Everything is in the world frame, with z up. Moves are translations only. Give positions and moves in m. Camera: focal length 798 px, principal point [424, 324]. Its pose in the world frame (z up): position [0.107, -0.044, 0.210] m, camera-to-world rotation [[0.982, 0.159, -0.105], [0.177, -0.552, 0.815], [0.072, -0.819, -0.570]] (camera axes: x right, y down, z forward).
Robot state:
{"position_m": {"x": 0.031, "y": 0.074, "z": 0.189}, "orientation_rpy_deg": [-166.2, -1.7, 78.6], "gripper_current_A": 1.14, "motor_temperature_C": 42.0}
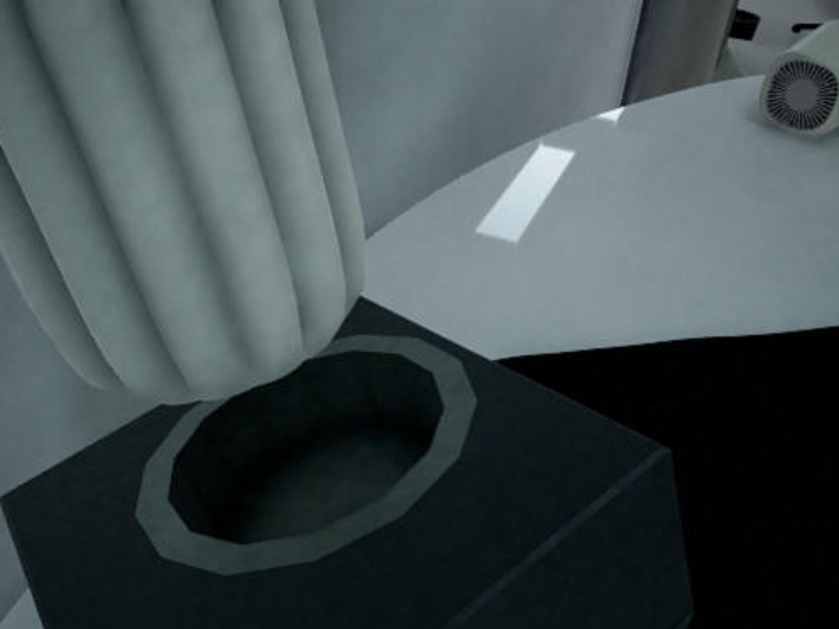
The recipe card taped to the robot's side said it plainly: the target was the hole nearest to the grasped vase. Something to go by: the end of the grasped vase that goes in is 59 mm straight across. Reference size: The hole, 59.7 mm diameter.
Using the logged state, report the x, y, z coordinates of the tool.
{"x": 0.031, "y": 0.074, "z": 0.189}
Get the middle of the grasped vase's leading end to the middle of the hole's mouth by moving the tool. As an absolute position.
{"x": 0.044, "y": 0.078, "z": 0.163}
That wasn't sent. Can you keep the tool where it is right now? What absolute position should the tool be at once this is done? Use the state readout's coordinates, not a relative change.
{"x": 0.031, "y": 0.074, "z": 0.189}
